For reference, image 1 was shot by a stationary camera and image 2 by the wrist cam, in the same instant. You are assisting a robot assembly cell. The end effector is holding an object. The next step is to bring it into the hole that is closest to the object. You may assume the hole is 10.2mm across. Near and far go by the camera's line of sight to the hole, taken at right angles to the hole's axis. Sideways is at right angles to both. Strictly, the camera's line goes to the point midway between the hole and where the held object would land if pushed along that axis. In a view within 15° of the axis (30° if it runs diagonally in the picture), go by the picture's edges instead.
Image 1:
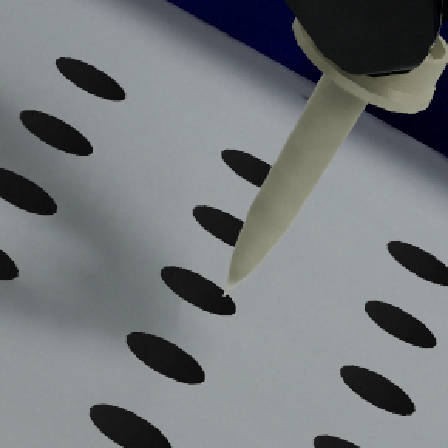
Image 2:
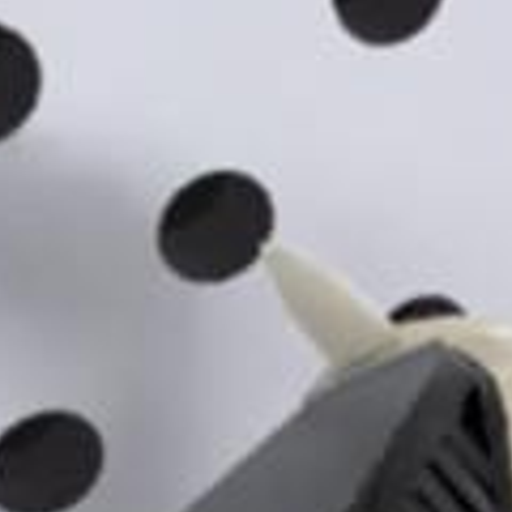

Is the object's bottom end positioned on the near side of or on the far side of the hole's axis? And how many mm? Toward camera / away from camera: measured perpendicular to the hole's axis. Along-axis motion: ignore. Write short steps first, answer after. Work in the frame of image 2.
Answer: Image 2: leading end at (258, 241), hole at (216, 227)
Image 1: leading end at (222, 297), hole at (165, 358)
Let g be the gap along the axis, d the offset away from image 2's camera, and s the offset to the right in image 2
s ≈ 1.8 mm
In image 2 it looks 3.0 mm out along the axis: 0.53 g + 0.85 d - 0.01 s = 3.0
In image 1 it looks 9.2 mm out along the axis: 0.93 g - 0.35 d - 0.09 s = 9.2
Solving: g = 9.2 mm, d = -2.2 mm
Answer: Near side, 2.2 mm
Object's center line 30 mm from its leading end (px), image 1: (350, 80)
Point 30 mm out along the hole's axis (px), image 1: (288, 140)
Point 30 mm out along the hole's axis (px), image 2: (366, 398)
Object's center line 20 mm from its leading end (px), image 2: (368, 355)
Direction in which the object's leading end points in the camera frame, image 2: [-0.47, -0.37, 0.80]
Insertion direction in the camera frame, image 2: [-0.46, -0.37, 0.81]
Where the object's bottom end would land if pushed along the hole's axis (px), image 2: (217, 195)
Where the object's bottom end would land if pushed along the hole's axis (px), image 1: (185, 362)
